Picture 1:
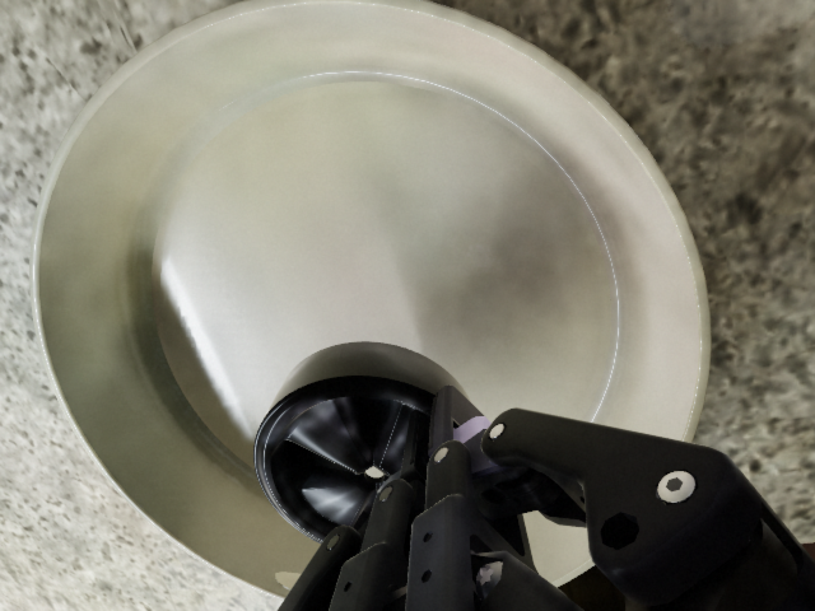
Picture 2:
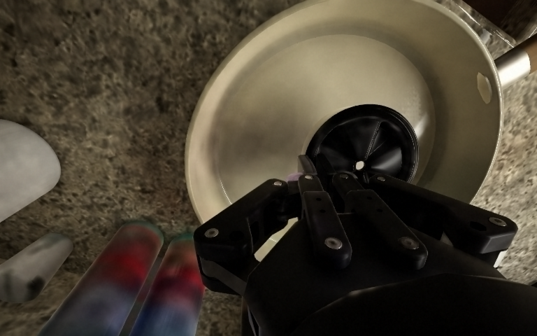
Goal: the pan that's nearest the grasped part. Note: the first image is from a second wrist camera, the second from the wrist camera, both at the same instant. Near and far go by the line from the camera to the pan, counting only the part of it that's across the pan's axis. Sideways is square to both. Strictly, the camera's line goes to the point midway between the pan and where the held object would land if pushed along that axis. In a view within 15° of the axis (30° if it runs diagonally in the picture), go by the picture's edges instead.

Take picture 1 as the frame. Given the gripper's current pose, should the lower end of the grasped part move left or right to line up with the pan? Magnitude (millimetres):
Left, 21.1 mm
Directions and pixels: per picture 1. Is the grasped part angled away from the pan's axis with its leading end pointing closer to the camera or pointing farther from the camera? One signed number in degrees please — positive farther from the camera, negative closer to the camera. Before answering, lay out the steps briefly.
Leading end at (376, 429)
20 mm back along its center line: (369, 461)
If it were straight, that would be at (365, 459)
The difference has a component of 0.4 px farther from the camera
At about 2.05 px/mm, that's 0.4 / 2.05 = 0.2 mm
Its back end leans asin(0.2 / 20) = 1° that way, so its leading end points closer to the camera
Final answer: -1
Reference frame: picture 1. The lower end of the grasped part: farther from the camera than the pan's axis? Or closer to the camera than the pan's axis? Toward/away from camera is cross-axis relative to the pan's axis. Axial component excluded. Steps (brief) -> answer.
Picture 1: leading end at (376, 429), pan at (341, 385)
Picture 2: leading end at (349, 157), pan at (343, 180)
Let g be the gap along the axis, d the offset away from picture 1's camera, and s the offset to the right in picture 1
s ≈ 21.1 mm
In picture 1 it looks 9.6 mm out along the axis: 0.56 g + 0.82 d - 0.08 s = 9.6
In picture 2 it looks 15.3 mm across the axis (right is positive): 0.98 d + 0.2 s = 15.3
Solving: g = 3.6 mm, d = 11.3 mm
Final answer: Farther
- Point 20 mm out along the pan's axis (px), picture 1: (327, 411)
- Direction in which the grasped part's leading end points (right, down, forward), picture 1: [0.07, -0.39, 0.92]
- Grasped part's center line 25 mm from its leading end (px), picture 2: (361, 168)
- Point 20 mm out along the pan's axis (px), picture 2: (351, 191)
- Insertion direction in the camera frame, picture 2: [-0.06, -0.43, 0.90]
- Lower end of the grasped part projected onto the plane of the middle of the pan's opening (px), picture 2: (347, 156)
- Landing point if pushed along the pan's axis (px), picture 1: (377, 424)
